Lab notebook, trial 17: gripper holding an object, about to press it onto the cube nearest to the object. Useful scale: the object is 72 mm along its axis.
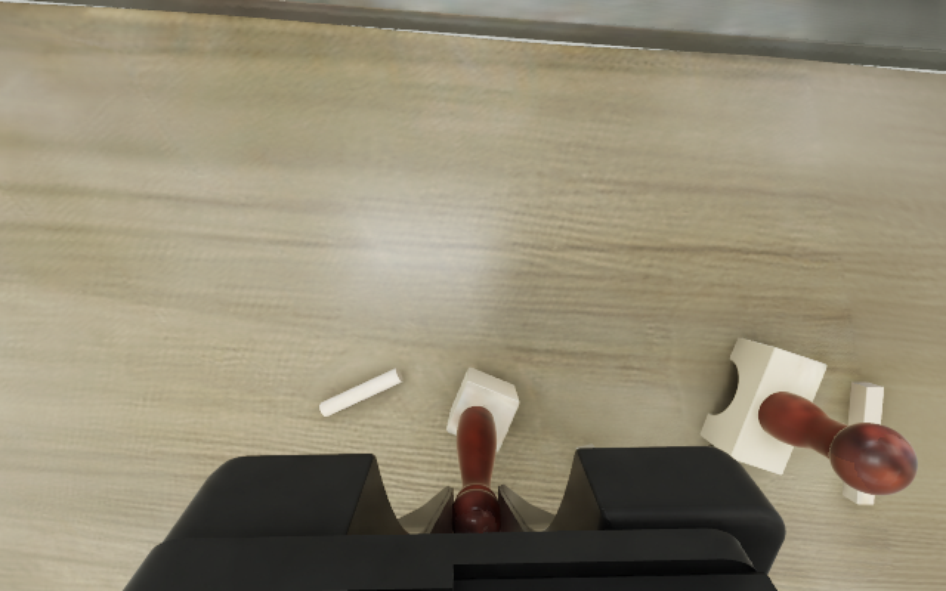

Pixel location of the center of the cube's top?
(483, 417)
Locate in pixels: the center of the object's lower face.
(476, 421)
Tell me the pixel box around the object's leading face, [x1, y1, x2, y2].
[458, 405, 494, 436]
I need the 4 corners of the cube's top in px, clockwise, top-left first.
(467, 380), (520, 402), (498, 453), (445, 432)
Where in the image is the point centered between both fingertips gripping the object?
(473, 495)
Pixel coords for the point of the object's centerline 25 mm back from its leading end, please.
(476, 451)
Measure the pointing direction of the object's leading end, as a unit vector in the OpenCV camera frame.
[0.00, -0.23, 0.97]
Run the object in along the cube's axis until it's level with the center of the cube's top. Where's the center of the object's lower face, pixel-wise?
(476, 418)
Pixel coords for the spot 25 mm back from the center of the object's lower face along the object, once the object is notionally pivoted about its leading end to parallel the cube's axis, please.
(476, 443)
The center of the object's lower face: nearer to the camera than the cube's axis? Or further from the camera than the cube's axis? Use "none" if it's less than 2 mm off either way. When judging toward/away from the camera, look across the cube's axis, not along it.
none
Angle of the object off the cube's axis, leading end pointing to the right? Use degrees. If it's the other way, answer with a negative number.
0
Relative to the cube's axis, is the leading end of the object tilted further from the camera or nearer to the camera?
nearer
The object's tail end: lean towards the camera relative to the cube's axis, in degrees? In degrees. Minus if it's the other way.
-9
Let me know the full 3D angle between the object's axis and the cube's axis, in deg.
9 deg
